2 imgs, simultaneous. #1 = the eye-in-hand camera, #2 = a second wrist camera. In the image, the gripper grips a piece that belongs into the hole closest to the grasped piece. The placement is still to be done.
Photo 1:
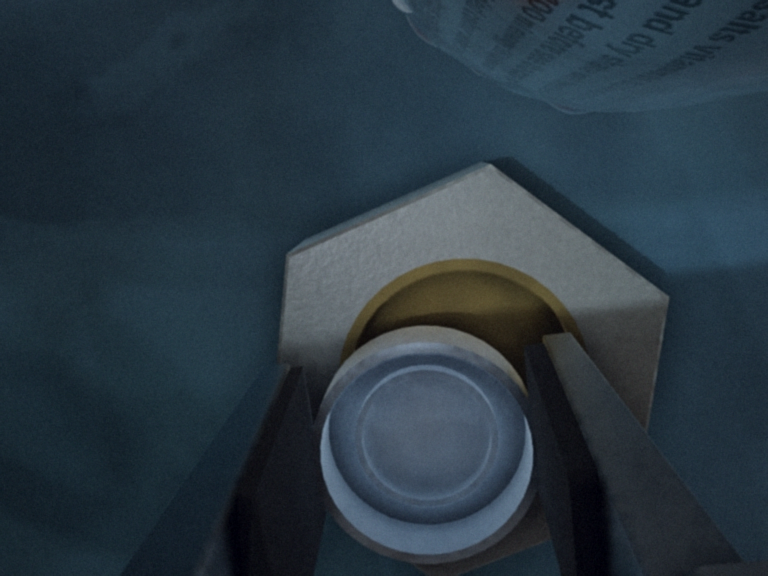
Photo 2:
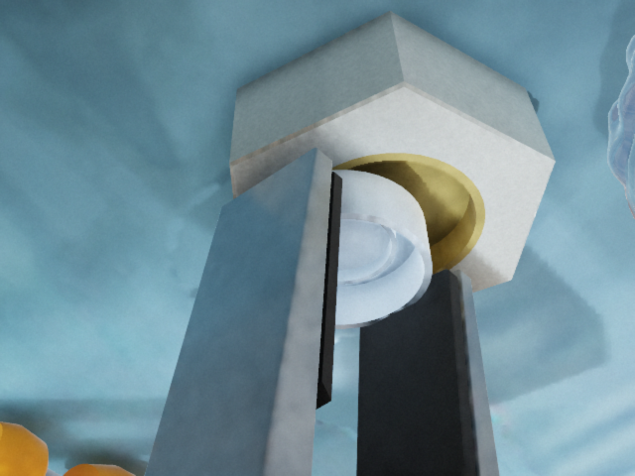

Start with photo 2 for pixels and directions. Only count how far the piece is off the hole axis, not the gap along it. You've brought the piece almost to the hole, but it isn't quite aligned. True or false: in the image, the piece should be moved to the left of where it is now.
False
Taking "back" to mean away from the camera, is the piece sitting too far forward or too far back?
too far forward
